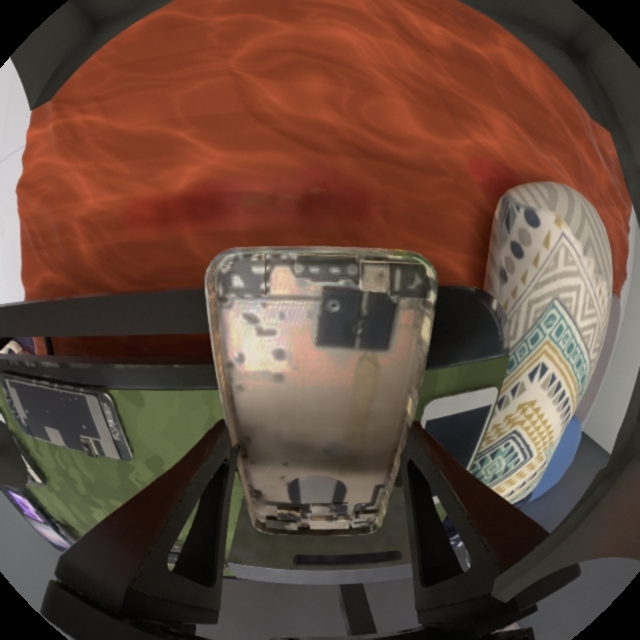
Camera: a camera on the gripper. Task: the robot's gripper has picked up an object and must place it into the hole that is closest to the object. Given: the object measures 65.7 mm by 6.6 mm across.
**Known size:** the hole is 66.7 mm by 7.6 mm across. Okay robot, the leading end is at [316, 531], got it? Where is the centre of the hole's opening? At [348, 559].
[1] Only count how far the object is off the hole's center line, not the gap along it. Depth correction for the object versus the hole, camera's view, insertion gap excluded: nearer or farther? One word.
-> nearer
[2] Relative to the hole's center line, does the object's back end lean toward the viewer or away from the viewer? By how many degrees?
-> toward, 1°
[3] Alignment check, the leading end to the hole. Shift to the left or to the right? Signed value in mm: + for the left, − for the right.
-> -19.3
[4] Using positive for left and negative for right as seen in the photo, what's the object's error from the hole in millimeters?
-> +19.3 mm
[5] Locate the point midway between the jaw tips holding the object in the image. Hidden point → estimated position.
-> [318, 433]
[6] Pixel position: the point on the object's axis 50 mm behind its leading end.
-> [318, 477]
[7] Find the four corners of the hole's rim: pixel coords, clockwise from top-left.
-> [293, 554], [400, 549], [402, 559], [292, 564]
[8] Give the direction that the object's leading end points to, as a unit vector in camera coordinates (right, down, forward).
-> [-0.02, 0.94, 0.33]
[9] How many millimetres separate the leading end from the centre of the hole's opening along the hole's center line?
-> 32.9 mm
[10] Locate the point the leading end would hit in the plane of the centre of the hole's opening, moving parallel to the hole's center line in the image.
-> [316, 554]
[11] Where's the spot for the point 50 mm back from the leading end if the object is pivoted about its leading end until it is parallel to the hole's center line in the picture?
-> [317, 476]
